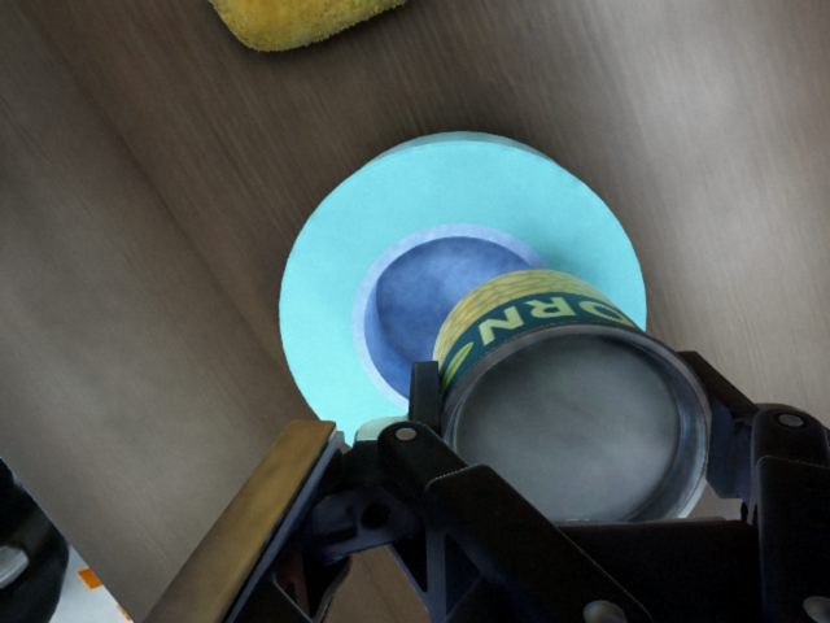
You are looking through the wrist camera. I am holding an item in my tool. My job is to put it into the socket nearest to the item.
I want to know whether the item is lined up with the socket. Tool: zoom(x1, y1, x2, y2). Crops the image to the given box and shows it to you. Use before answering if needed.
zoom(300, 70, 790, 560)
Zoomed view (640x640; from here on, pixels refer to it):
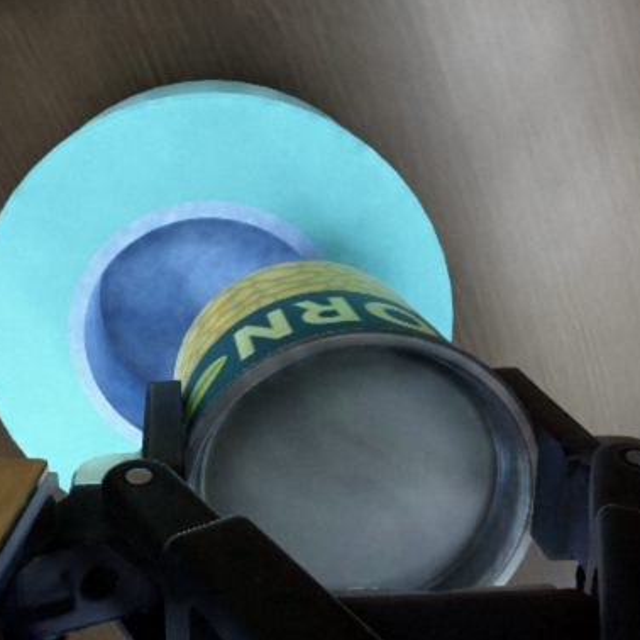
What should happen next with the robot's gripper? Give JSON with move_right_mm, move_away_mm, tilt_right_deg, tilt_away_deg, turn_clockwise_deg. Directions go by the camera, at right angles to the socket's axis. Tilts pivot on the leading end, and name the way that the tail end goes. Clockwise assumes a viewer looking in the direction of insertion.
{"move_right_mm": -22.7, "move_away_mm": -7.0, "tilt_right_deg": -4, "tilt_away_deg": 2, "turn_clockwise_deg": 0}
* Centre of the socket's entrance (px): [207, 340]
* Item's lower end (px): [301, 385]
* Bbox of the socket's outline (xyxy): [83, 217, 333, 449]
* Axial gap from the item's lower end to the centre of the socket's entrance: 19.7 mm
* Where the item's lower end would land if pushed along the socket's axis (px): [293, 354]
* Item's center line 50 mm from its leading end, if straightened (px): [331, 499]
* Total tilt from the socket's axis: 4.8 degrees
